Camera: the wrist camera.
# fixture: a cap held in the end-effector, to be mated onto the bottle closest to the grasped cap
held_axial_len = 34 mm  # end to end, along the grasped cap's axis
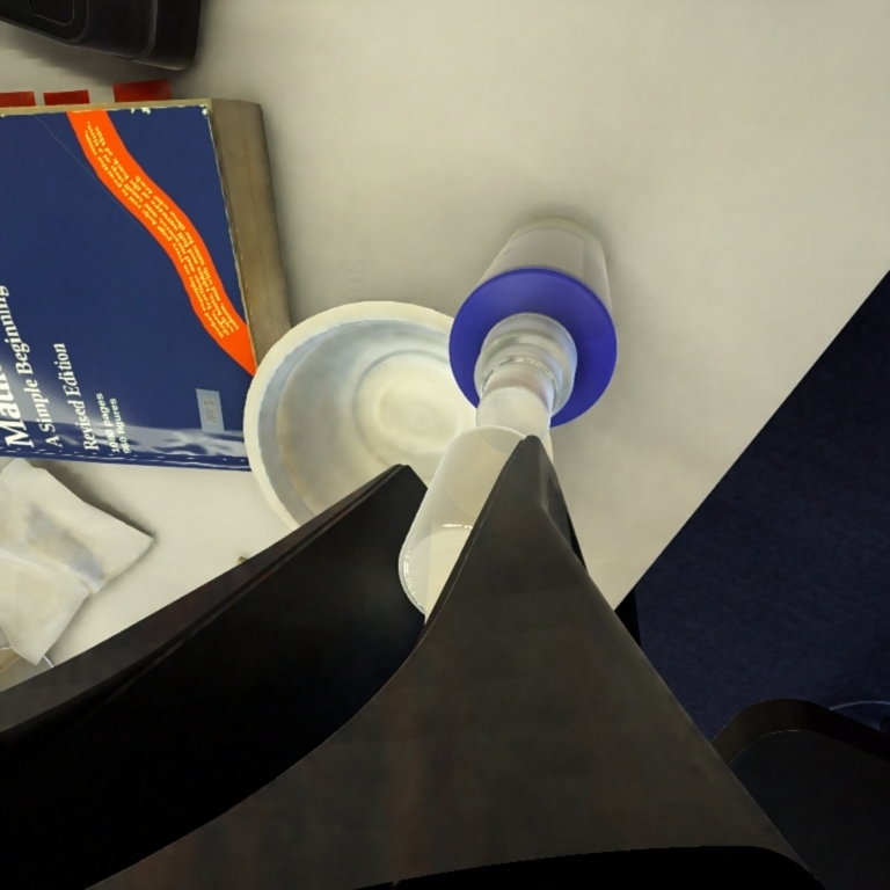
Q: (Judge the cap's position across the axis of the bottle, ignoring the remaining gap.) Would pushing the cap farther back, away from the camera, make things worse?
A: Yes

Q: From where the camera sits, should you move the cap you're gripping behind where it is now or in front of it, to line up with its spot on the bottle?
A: In front

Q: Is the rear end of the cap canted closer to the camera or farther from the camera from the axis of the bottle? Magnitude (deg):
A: 0 degrees

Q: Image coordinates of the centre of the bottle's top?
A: (512, 421)

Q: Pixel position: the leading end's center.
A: (494, 475)

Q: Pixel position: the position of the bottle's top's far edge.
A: (503, 454)

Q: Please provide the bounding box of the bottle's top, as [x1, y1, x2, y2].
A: [474, 386, 549, 455]

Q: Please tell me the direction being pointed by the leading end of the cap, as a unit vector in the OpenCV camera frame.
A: [0.21, -0.43, 0.88]

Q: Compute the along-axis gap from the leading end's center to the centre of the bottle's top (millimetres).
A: 23 mm

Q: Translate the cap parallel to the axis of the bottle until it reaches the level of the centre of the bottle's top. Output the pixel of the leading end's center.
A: (507, 428)

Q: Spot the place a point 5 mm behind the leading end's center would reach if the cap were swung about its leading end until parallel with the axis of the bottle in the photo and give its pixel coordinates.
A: (491, 488)
